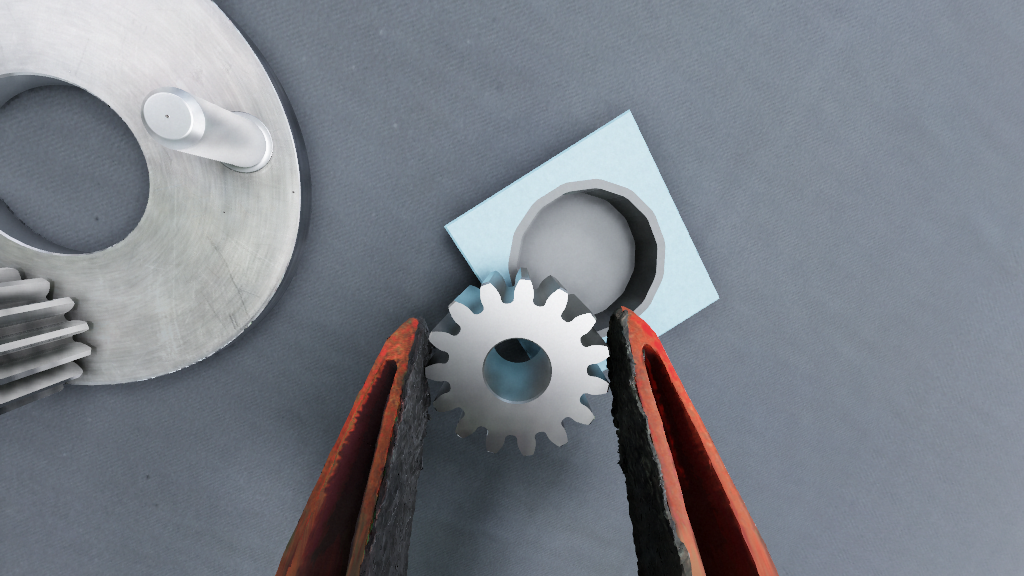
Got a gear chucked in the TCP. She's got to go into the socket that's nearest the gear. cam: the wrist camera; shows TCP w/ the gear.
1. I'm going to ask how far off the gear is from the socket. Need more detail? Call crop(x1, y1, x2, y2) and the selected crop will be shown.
crop(370, 70, 810, 510)
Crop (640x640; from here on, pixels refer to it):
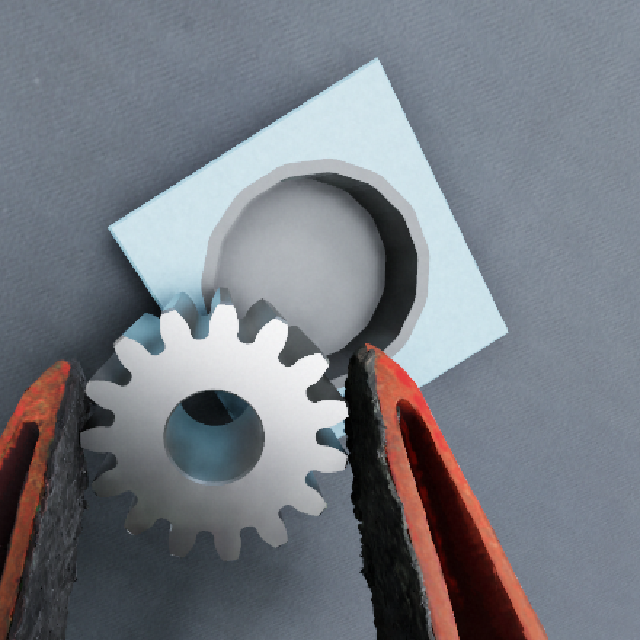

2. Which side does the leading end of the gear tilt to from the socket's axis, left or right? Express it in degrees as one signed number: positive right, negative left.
7.4

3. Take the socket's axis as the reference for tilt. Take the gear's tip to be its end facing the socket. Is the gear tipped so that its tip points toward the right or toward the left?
Its tip points toward the right.

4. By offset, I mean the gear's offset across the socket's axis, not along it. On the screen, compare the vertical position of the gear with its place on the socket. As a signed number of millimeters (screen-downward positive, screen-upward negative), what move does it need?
-21.5 mm

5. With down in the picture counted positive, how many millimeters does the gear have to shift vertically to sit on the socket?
-21.5 mm

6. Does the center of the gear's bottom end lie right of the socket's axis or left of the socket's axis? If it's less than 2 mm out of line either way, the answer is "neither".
left

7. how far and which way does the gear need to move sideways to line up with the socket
23.2 mm right

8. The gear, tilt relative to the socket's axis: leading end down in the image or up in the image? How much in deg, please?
2.1 degrees down

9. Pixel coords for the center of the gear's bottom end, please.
[214, 390]

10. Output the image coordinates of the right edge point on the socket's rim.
[418, 279]

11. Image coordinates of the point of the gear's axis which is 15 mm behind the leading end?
[214, 415]

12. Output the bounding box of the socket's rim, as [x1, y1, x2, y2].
[214, 173, 417, 381]

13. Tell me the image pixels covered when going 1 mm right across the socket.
4.5

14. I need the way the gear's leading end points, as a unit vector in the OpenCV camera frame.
[0.02, -0.15, 0.99]

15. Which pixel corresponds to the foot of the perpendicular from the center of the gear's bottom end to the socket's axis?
[328, 284]

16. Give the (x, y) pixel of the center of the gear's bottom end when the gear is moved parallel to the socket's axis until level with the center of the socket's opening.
[211, 380]
